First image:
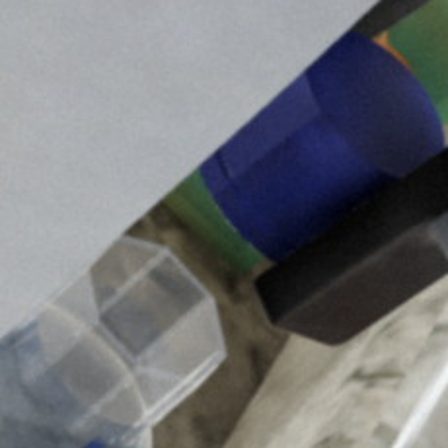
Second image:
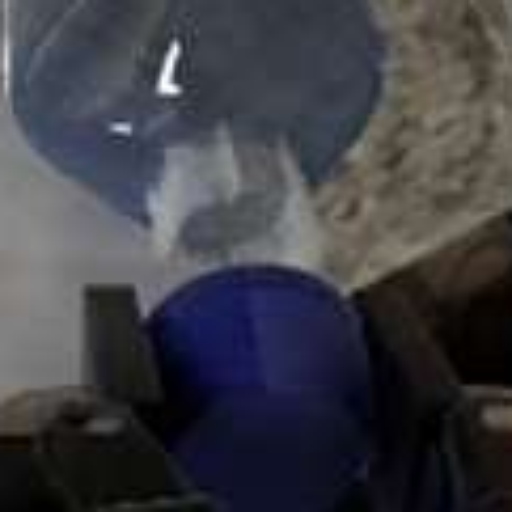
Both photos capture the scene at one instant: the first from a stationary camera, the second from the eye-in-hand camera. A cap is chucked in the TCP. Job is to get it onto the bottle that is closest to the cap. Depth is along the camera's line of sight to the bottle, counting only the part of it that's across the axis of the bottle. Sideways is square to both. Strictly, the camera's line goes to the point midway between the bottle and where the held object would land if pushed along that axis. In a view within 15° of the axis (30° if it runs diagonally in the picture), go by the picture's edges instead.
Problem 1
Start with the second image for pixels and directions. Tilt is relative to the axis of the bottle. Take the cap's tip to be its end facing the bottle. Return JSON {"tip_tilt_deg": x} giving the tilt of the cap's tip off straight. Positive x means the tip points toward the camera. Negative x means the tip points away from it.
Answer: {"tip_tilt_deg": -3}
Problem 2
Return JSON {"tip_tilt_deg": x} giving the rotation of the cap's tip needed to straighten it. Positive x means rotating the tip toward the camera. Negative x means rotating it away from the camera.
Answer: {"tip_tilt_deg": 3}
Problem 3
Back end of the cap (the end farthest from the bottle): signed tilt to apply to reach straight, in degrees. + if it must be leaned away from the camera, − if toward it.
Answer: 3°
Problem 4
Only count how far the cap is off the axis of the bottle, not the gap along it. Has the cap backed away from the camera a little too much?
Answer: No
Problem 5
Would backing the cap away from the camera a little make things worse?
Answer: No
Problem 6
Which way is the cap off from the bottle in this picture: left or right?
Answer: left
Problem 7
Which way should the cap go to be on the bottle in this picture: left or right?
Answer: right
